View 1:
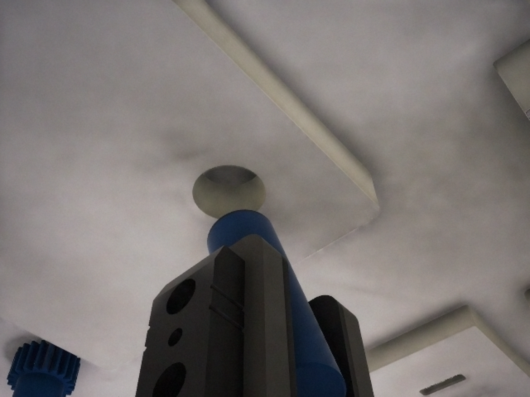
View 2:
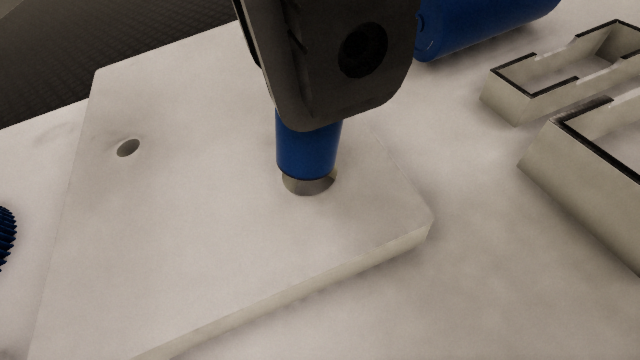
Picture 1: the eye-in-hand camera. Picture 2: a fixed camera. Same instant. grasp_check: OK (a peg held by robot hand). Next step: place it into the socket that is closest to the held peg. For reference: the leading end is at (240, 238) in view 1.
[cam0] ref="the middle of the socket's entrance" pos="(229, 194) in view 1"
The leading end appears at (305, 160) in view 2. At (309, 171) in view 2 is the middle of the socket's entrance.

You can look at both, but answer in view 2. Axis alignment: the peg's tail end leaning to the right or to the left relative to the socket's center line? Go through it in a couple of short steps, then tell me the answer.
Leading end at (305, 160)
10 mm back along its center line: (308, 129)
If it were straight, that would be at (297, 134)
The difference has a component of 12.3 px to the right
At about 4.22 px/mm, that's 12.3 / 4.22 = 2.9 mm
Its tail end leans asin(2.9 / 10) = 17° that way, so its leading end points to the left
=> Right
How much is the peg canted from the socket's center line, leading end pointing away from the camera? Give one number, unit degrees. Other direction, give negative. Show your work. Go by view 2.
Leading end at (305, 160)
10 mm back along its center line: (308, 129)
If it were straight, that would be at (297, 134)
The difference has a component of 2.2 px further from the camera
At about 2.96 px/mm, that's 2.2 / 2.96 = 0.7 mm
Its tail end leans asin(0.7 / 10) = 4° that way, so its leading end points nearer to the camera
=> -4
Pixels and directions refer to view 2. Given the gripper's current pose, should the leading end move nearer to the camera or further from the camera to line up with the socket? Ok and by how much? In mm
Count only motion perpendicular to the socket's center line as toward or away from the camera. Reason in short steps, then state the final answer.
View 2: leading end at (305, 160), socket at (309, 171)
View 1: leading end at (240, 238), socket at (229, 194)
Let g be the gap along the axis, d the offset away from view 2's camera, and s the offset to the right in view 2
s ≈ 0.0 mm
In view 2 it looks 3.1 mm out along the axis: 0.62 g + 0.79 d = 3.1
In view 1 it looks 10.0 mm out along the axis: 0.66 g - 0.59 d - 0.47 s = 10.0
Solving: g = 11.0 mm, d = -4.7 mm
=> 4.7 mm further
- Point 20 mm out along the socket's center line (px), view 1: (227, 256)
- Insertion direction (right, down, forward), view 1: [-0.03, -0.66, 0.75]
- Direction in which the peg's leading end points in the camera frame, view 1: [-0.22, -0.46, 0.86]
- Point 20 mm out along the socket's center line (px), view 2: (293, 124)
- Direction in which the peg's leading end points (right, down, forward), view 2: [-0.10, 0.69, 0.72]
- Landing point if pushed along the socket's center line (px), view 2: (313, 183)
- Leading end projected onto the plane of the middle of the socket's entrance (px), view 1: (241, 206)
